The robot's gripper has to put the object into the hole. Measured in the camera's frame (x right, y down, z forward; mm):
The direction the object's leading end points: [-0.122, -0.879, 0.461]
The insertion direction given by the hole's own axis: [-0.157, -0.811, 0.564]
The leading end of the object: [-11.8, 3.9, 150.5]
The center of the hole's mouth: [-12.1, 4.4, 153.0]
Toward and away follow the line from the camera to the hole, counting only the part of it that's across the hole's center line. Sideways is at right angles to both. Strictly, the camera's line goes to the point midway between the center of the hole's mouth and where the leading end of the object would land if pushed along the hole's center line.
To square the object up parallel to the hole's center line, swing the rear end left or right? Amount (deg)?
right, 2°
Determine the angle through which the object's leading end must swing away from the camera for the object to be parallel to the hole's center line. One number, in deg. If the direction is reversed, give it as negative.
+7
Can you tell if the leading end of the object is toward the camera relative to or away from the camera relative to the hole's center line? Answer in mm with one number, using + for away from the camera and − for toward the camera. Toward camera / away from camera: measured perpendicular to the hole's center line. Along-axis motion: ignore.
-2.3
